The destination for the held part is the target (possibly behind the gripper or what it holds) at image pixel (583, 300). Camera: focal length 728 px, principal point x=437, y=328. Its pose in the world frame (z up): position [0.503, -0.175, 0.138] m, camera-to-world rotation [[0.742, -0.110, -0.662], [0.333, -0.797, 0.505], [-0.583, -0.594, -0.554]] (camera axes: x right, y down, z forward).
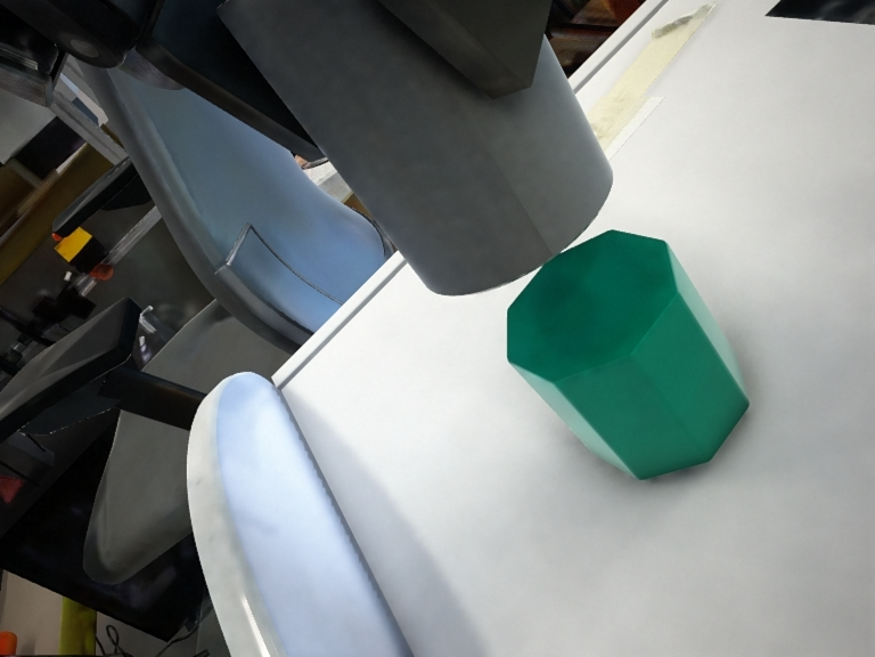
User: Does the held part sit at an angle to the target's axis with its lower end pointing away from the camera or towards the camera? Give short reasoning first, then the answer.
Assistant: Lower end at x=514, y=225
30 mm back along its center line: x=433, y=96
If it were straight, that would be at x=425, y=110
The difference has a component of 7.2 px away from the camera
At about 2.02 px/mm, that's 7.2 / 2.02 = 3.6 mm
Its top leans asin(3.6 / 30) = 7° that way, so its lower end points towards the camera
=> towards
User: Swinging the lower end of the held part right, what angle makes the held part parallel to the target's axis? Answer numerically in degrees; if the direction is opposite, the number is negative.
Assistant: +5
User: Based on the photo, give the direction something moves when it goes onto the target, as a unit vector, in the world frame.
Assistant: [0.00, 0.00, -1.00]
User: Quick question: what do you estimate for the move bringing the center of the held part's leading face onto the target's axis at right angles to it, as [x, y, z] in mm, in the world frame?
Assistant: [5.5, -3.8, 0.0]
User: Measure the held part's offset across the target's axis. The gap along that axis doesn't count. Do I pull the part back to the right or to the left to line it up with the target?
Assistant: right
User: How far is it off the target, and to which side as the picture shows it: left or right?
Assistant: 1.7 mm to the left
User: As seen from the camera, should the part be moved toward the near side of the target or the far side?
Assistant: near
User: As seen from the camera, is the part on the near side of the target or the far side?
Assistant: far
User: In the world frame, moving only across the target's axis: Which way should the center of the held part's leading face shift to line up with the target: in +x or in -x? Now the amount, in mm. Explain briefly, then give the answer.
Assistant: Move right ≈ 1.7 mm, along [0.76, 0.65, 0.00]
Move away from the camera ≈ -6.5 mm, along [-0.65, 0.76, 0.00]
x: 1.7 × 0.76 + -6.5 × -0.65 = 5.5 mm
=> 5.5 mm +x
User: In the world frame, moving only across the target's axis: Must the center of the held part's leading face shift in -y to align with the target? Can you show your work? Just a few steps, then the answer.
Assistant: Move right ≈ 1.7 mm, along [0.76, 0.65, 0.00]
Move away from the camera ≈ -6.5 mm, along [-0.65, 0.76, 0.00]
y: 1.7 × 0.65 + -6.5 × 0.76 = -3.8 mm
=> yes
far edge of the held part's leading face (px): x=489, y=193
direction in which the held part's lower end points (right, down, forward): [0.54, 0.70, 0.47]
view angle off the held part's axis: 65°
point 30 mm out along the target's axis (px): x=506, y=199
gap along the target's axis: 20.6 mm
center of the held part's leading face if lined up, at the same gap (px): x=532, y=233
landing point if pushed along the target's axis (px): x=565, y=290
